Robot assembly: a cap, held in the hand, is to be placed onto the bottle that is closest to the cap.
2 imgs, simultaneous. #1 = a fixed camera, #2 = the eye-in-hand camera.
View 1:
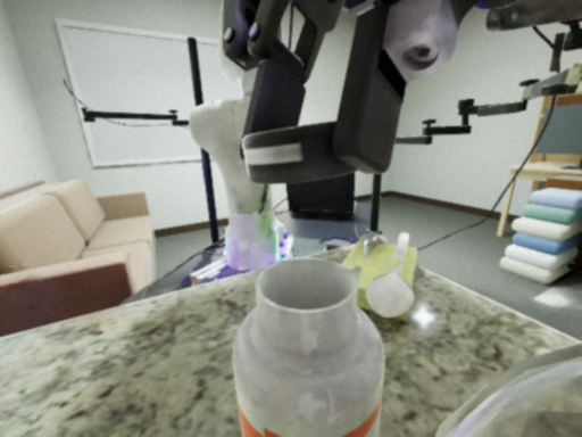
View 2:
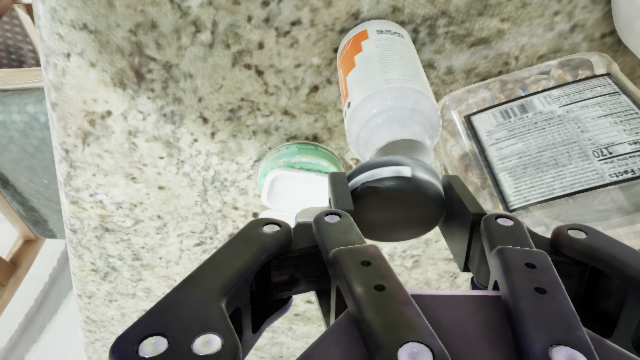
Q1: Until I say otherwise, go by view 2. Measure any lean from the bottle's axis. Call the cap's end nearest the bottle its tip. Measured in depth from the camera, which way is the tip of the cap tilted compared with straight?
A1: Toward the camera

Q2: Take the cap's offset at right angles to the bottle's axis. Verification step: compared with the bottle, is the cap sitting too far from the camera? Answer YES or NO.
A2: NO

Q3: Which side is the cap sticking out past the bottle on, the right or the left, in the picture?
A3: left
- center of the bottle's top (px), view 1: (305, 279)
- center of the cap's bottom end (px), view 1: (306, 171)
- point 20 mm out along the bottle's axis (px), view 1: (304, 219)
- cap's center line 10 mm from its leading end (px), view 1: (302, 141)
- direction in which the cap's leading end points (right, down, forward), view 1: [0.14, 0.94, 0.31]
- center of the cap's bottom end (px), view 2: (390, 188)
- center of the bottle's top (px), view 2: (401, 161)
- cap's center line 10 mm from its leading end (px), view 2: (392, 208)
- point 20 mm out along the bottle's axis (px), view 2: (408, 191)
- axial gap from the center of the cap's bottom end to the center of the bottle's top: 31.3 mm
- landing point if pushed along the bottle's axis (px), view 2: (379, 138)
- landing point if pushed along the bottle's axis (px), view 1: (307, 253)

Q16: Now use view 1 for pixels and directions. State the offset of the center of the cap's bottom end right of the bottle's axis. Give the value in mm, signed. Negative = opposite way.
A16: 0.9

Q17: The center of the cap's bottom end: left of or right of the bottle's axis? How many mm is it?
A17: 0.9 mm right
